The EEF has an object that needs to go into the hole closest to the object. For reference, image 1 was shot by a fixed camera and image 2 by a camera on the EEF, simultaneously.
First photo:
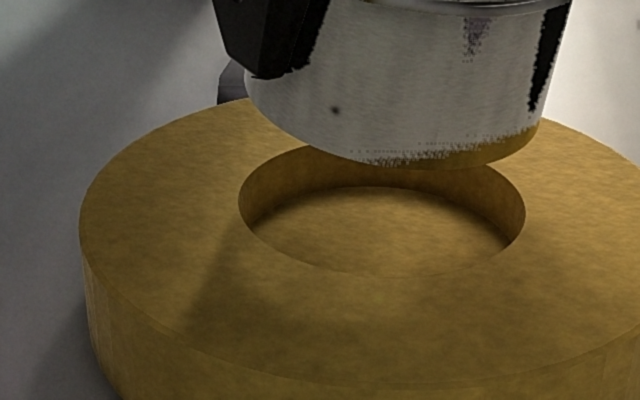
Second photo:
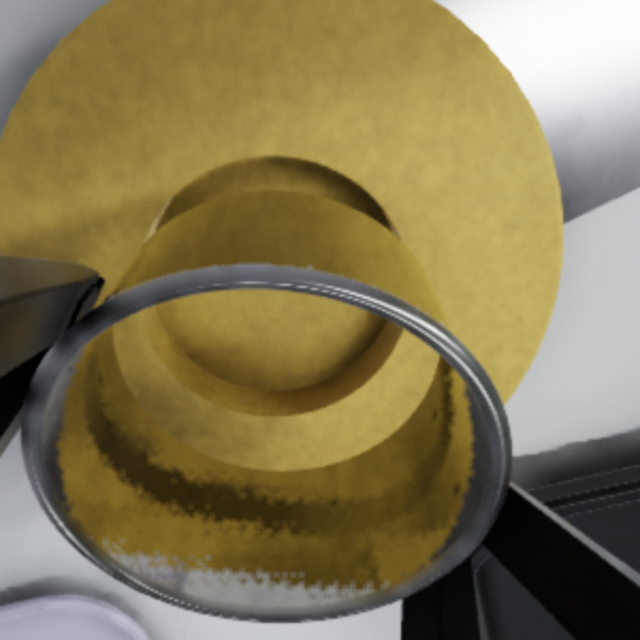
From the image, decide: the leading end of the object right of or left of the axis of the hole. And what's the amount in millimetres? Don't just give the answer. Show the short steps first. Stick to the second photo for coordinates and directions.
Leading end at (275, 355), hole at (273, 301)
Gap along the axis ≈ 27.6 mm
Pushed straight in, it lands at (275, 305)
Its miss has a component of 2.6 px right
Scale that way ≈ 4.1 px/mm
Offset = 2.6 / 4.1 = 0.6 mm
=> 0.6 mm right
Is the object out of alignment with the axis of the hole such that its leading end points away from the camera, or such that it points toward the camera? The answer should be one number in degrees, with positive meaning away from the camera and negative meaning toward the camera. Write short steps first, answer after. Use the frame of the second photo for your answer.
If it were straight, the object would be seen about 26° from end-on
It's seen about 34° from end-on
Its back end leans 34 - 26 = 8° away from the camera, so its leading end points toward the camera
=> -8
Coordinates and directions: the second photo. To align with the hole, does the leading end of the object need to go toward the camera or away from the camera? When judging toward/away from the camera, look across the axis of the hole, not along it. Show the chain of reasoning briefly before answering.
The second photo: leading end at (275, 355), hole at (273, 301)
The first photo: leading end at (392, 89), hole at (381, 199)
Let g be the gap along the axis, d the offset away from the second photo's camera, and s the offset to the right in the second photo
s ≈ 0.6 mm
In the second photo it looks 10.6 mm out along the axis: 0.35 g + 0.94 d - 0.01 s = 10.6
In the first photo it looks 24.3 mm out along the axis: 0.88 g - 0.18 d + 0.44 s = 24.3
Solving: g = 27.5 mm, d = 1.0 mm
=> toward
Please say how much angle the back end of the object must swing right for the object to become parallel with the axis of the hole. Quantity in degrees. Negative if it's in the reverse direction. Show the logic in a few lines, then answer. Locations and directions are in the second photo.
Leading end at (275, 355)
30 mm back along its center line: (265, 463)
If it were straight, that would be at (273, 443)
The difference has a component of 8.2 px left
At about 6.59 px/mm, that's 8.2 / 6.59 = 1.2 mm
Its back end leans asin(1.2 / 30) = 2° that way, so its leading end points right
=> 2
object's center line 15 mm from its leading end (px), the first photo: (403, 27)
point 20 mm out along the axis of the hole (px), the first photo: (385, 120)
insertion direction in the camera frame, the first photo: [-0.02, 0.88, 0.48]
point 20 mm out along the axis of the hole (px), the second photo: (272, 335)
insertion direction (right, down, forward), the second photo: [0.00, -0.46, 0.89]
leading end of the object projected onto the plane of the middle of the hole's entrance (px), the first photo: (386, 199)
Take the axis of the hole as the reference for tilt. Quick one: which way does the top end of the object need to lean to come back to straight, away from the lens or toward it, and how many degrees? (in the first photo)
Away from the lens, 5°
